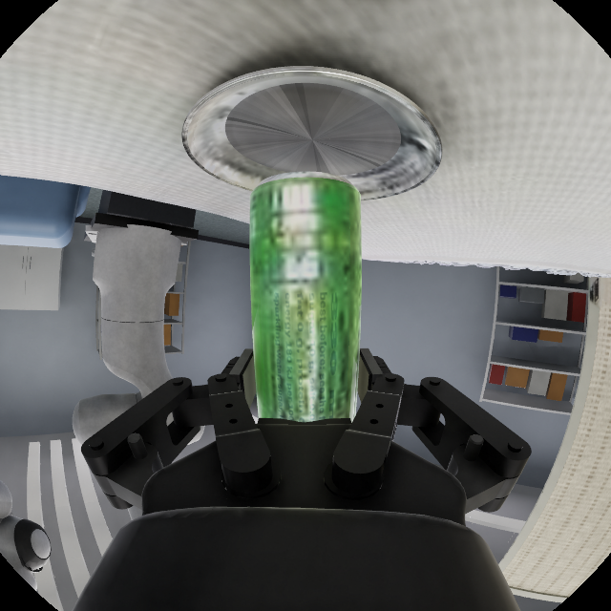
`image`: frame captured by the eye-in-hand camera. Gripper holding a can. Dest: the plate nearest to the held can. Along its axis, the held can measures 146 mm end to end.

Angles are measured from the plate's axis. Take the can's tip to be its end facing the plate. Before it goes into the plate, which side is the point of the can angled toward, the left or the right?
It's angled toward the left.
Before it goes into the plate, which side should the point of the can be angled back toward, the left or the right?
It should be angled back toward the right.
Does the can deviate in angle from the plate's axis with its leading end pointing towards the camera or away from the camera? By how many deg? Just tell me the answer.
towards, 6°
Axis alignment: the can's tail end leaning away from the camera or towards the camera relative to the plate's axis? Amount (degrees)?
away, 6°
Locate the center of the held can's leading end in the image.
[305, 186]
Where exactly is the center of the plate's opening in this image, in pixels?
[310, 160]
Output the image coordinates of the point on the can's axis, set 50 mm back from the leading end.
[306, 281]
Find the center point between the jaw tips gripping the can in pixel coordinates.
[306, 366]
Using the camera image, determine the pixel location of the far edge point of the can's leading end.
[304, 197]
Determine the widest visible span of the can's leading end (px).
97 px
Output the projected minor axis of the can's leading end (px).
28 px
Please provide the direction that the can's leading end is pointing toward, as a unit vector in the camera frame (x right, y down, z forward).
[-0.01, -0.99, -0.15]
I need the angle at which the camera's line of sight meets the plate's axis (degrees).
62°
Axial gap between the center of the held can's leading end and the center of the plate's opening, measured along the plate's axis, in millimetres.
15.3 mm
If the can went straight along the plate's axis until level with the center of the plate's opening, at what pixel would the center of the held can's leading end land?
[307, 161]
